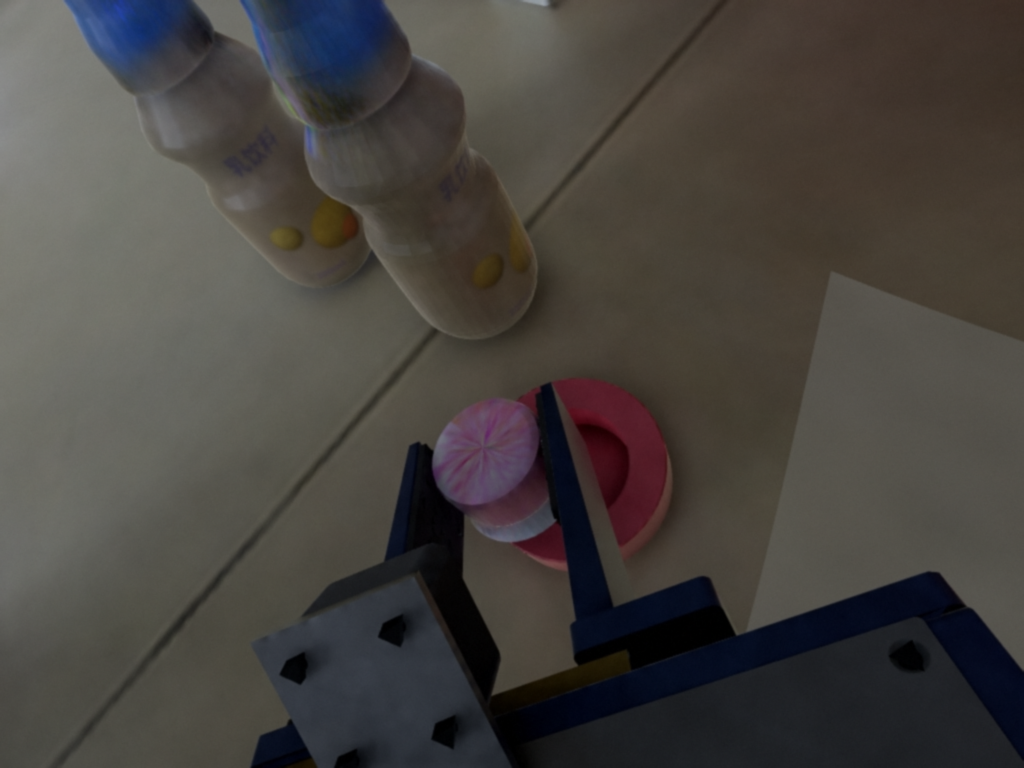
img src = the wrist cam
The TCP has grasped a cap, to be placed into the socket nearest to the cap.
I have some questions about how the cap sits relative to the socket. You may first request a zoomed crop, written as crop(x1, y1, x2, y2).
crop(320, 320, 690, 690)
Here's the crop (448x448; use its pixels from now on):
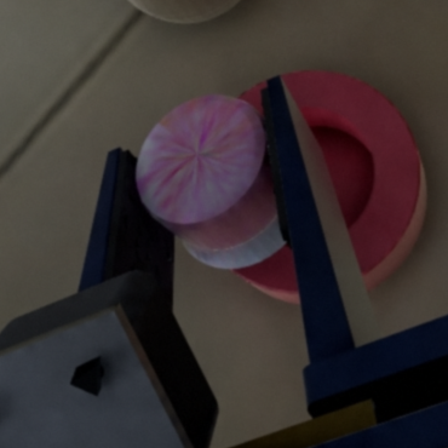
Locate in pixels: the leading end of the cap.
[239, 197]
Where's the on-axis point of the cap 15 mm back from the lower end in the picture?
[215, 172]
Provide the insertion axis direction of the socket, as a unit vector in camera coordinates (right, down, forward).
[0.31, 0.42, 0.85]
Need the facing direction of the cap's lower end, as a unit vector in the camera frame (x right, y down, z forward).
[0.41, 0.53, 0.75]
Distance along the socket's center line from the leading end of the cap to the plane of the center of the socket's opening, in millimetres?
17.5 mm
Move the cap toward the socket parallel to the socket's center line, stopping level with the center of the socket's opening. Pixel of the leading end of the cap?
[258, 215]
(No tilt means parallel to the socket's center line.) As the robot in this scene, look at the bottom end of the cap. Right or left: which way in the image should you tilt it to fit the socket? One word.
left
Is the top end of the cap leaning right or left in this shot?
Left.
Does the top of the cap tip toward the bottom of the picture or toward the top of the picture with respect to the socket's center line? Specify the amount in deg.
8° up
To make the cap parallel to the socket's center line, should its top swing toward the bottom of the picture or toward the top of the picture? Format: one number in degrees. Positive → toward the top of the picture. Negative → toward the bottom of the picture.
-8
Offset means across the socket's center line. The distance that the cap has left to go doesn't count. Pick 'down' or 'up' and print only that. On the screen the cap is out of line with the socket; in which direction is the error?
down
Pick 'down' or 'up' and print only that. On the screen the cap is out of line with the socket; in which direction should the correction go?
up
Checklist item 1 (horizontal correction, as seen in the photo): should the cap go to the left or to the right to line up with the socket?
Right
